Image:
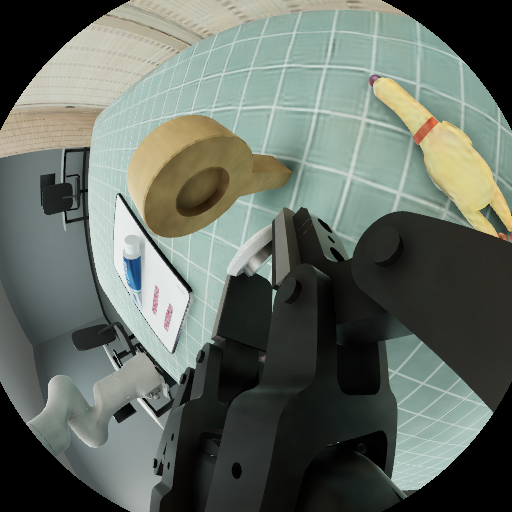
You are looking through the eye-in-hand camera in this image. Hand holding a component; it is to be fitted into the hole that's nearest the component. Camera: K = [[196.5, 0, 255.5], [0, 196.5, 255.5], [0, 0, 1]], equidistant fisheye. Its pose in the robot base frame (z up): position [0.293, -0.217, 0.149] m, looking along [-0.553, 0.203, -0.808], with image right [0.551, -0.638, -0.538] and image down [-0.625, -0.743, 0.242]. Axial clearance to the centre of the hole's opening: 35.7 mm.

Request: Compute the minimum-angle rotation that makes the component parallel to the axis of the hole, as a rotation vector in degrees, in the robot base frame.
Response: [-6, 0, 0]
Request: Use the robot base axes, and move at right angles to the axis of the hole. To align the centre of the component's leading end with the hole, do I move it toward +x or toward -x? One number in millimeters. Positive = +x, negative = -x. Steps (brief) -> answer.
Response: Move to the right ≈ -0.6 mm, along [0.83, 0.00, -0.56]
Move further from the camera ≈ 3.9 mm, along [-0.56, 0.00, -0.83]
x: -0.6 × 0.83 + 3.9 × -0.56 = -2.7 mm
Final answer: -2.7
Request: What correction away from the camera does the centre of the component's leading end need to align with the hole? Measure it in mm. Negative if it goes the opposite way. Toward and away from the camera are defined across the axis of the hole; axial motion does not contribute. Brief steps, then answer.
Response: Leading end at [248, 242], hole at [203, 193]
Gap along the axis ≈ 35.7 mm
Pushed straight in, it lands at [201, 188]
Its miss has a component of 4.6 px nearer to the camera
Scale that way ≈ 1.18 px/mm
Offset = 4.6 / 1.18 = 3.9 mm
Final answer: +3.9
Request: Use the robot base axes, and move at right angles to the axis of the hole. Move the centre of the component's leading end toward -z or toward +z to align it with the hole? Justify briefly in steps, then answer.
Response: Move to the right ≈ -0.6 mm, along [0.83, 0.00, -0.56]
Move further from the camera ≈ 3.9 mm, along [-0.56, 0.00, -0.83]
z: -0.6 × -0.56 + 3.9 × -0.83 = -2.9 mm
Final answer: -z
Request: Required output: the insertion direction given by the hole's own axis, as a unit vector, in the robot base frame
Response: [0.00, 1.00, 0.00]
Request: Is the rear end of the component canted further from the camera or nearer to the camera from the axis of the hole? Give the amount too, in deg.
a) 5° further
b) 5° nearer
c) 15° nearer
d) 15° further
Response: a
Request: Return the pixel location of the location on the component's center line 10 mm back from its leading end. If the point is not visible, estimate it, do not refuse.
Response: [265, 260]
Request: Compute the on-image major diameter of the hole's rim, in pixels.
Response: 64 px
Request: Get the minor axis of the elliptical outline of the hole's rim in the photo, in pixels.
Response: 36 px
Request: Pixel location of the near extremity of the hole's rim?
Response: [190, 177]
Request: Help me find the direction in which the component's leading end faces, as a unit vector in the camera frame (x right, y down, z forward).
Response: [-0.69, -0.71, 0.11]
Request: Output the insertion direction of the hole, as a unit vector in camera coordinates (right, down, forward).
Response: [-0.64, -0.74, 0.20]
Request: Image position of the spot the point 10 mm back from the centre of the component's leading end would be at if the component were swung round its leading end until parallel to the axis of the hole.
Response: [264, 260]
